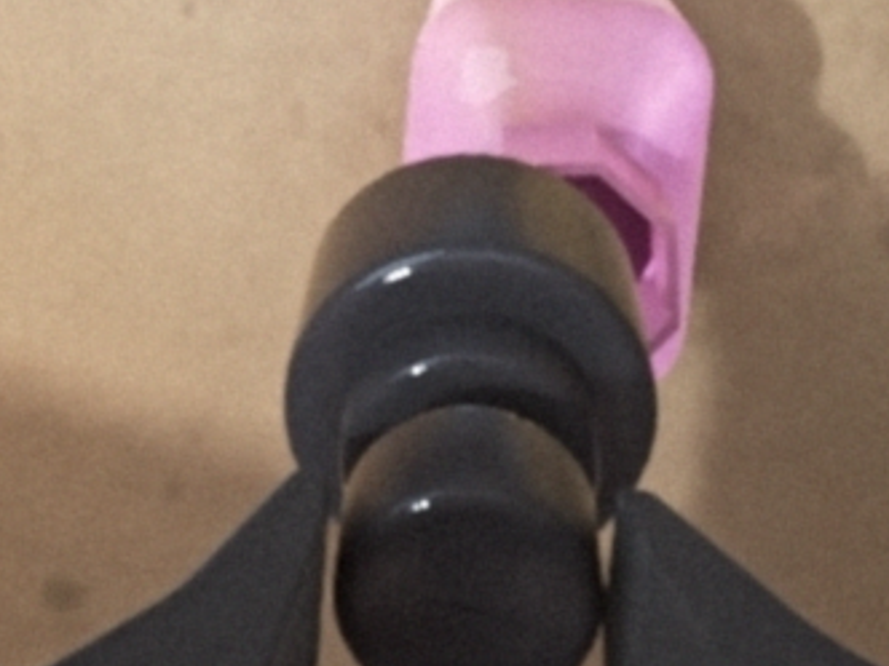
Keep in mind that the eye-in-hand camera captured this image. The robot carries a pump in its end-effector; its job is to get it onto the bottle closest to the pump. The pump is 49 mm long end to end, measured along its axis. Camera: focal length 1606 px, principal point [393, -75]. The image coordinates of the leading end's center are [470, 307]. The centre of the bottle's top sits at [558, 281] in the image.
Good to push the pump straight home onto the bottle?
No. Tilt the pump's back end 7° closer to the camera, pivoting on its leading end. Shift the pump 9.7 mm right and 2.1 mm farther from the camera. Then guide it straight on.
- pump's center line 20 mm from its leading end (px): [469, 408]
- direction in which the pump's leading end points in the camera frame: [0.05, -0.24, 0.97]
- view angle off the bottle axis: 19°
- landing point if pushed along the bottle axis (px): [472, 265]
